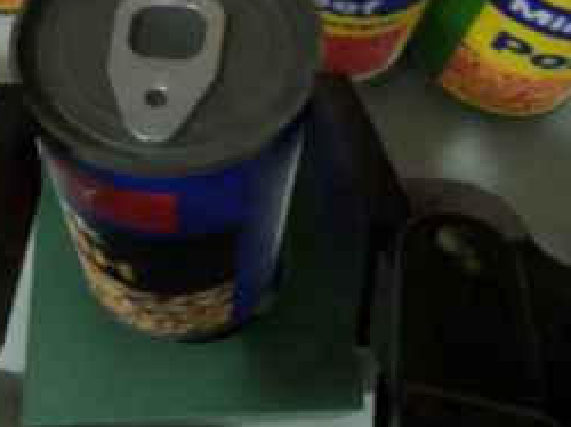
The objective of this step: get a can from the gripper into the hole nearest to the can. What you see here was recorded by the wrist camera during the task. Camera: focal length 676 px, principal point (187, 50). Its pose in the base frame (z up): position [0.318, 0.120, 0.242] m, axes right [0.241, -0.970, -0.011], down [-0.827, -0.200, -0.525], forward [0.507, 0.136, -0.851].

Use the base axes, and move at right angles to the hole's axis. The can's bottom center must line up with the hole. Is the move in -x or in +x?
+x
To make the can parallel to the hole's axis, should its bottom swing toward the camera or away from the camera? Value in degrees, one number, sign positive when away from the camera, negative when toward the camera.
8
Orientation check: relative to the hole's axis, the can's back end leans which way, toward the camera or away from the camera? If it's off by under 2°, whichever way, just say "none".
away
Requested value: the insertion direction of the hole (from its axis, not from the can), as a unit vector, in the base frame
[0.00, 0.00, -1.00]
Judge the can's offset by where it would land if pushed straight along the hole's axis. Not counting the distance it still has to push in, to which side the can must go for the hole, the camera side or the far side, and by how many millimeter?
To the far side, 3.7 mm.
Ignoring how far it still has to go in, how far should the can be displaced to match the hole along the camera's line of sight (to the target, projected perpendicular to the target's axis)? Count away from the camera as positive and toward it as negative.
+3.7 mm
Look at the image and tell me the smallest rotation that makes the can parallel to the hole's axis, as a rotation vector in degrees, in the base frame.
[2, -7, 0]
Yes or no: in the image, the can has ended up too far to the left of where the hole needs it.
Yes
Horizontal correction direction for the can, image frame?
right
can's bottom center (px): (179, 235)
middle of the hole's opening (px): (194, 237)
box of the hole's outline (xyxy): [96, 146, 292, 343]
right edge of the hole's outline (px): (292, 233)
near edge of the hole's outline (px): (199, 343)
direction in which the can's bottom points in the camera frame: [0.02, 0.63, 0.77]
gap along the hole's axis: 15.1 mm
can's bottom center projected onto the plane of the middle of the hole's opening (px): (180, 251)
